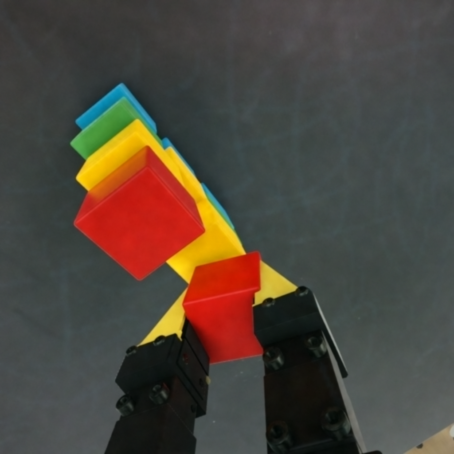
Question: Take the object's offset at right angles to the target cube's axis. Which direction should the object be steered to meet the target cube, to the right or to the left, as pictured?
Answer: It should be steered to the left.

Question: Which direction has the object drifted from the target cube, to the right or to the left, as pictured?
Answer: It has drifted to the right.

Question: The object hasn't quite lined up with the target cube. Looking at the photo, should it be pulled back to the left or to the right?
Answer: It should be pulled back to the left.

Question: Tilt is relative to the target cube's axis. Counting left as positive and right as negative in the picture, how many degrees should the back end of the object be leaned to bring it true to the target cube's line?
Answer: -15°

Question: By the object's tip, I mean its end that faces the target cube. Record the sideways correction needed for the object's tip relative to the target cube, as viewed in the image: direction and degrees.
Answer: Left, 15°

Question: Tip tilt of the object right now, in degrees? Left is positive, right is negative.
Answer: -15°

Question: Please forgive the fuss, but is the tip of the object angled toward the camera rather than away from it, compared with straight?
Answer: No

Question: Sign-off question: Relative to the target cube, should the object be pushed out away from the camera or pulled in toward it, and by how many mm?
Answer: In toward the camera, 10.5 mm

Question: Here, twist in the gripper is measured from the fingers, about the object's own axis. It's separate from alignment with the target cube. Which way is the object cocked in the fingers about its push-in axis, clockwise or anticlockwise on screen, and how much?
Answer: clockwise, 8°

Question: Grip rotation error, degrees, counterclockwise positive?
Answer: -8°

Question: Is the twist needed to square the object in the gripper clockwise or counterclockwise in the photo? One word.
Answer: counterclockwise

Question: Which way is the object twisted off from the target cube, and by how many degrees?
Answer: Clockwise, 17°

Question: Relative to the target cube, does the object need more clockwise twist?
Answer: No.

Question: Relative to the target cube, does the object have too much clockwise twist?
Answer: Yes.
